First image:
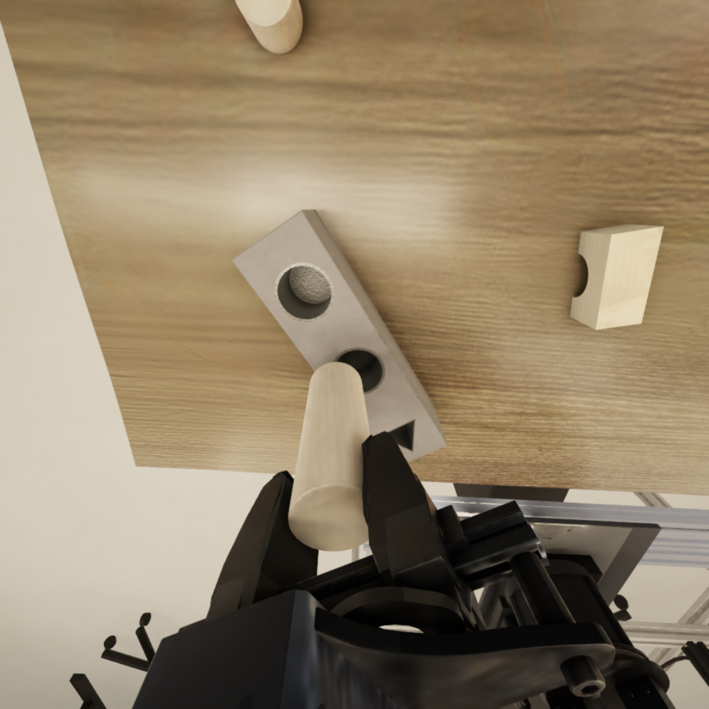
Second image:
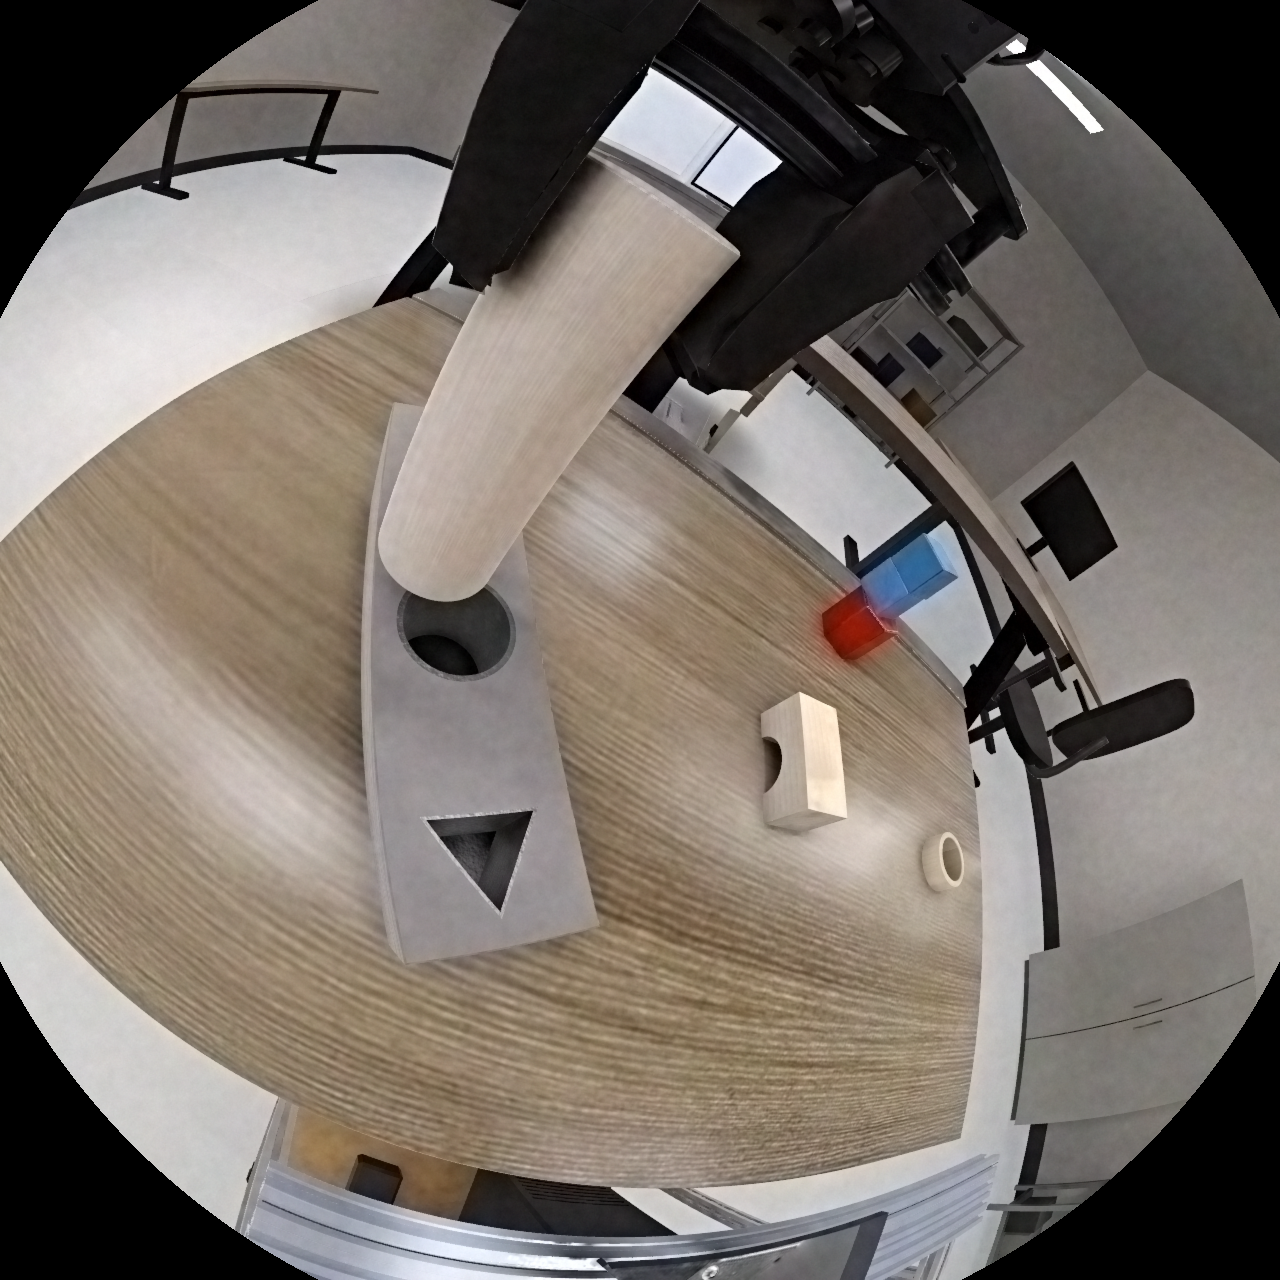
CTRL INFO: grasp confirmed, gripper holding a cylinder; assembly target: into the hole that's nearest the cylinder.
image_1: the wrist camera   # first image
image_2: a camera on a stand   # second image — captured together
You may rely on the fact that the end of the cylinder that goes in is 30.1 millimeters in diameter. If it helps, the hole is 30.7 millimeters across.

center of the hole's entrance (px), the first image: [358, 372]
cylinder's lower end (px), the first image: [336, 384]
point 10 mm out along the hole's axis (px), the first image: [358, 379]
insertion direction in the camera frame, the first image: [0.02, -0.42, 0.91]
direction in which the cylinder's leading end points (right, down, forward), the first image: [-0.06, -0.39, 0.92]
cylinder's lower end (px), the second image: [436, 550]
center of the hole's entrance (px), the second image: [457, 623]
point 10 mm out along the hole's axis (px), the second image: [466, 603]
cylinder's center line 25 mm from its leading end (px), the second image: [472, 478]
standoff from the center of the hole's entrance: 19.6 mm
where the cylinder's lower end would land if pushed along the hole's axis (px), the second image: [421, 595]
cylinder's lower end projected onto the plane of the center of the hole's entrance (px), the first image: [338, 369]
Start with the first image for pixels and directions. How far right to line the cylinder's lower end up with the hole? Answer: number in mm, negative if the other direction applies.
12.8
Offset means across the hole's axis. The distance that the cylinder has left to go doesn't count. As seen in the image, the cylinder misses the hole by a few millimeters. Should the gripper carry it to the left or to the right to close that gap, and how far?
To the right, 12.8 mm
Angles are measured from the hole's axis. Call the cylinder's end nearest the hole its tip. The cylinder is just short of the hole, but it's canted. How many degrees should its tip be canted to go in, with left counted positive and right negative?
-4.1°
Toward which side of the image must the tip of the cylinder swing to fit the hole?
Right
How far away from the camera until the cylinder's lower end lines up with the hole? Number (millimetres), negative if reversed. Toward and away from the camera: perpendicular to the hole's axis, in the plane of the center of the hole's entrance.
1.0
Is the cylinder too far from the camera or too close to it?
Too close to the camera, by 1.0 mm.
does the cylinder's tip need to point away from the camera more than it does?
no
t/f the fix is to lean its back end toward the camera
false
